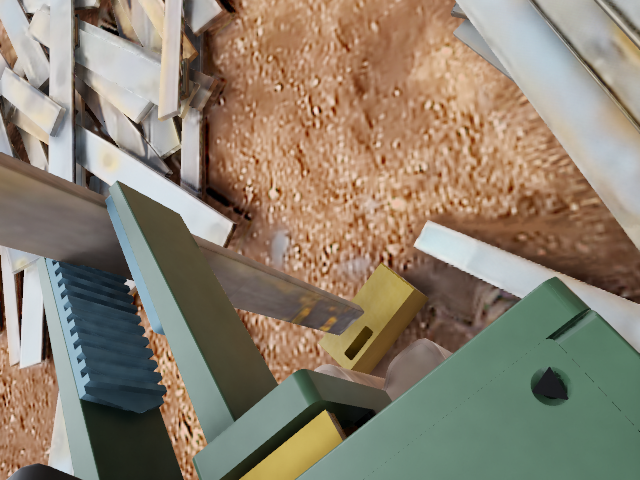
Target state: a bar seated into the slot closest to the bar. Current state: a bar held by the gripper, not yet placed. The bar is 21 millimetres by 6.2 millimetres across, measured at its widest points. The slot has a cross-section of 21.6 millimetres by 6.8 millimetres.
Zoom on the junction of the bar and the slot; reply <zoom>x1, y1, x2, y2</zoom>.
<zoom>270, 250, 390, 370</zoom>
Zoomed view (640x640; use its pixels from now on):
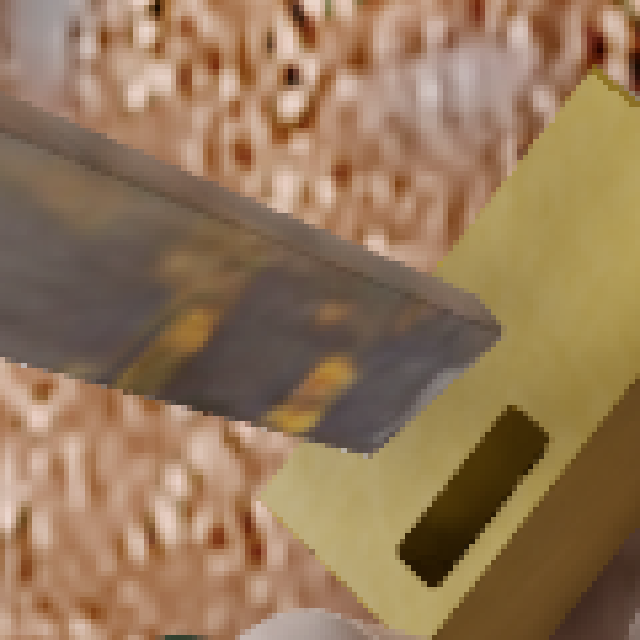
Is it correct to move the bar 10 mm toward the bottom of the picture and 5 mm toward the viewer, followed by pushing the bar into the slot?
Not yet. Twist the bar 10 degrees anticlockwise, as seen from its rear end. Then make that move, and push it straight in.
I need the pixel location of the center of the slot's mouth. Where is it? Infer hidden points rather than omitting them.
(473, 496)
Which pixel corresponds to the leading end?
(420, 375)
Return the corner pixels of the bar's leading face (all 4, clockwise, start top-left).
(335, 417), (473, 290), (507, 333), (367, 460)
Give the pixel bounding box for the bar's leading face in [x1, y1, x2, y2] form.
[335, 290, 507, 460]
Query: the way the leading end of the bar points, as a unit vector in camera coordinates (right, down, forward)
[0.43, 0.27, 0.86]
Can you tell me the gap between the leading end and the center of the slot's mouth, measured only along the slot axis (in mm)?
11 mm
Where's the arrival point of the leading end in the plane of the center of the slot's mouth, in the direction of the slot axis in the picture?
(460, 391)
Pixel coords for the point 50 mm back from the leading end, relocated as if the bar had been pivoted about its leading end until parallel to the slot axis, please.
(204, 291)
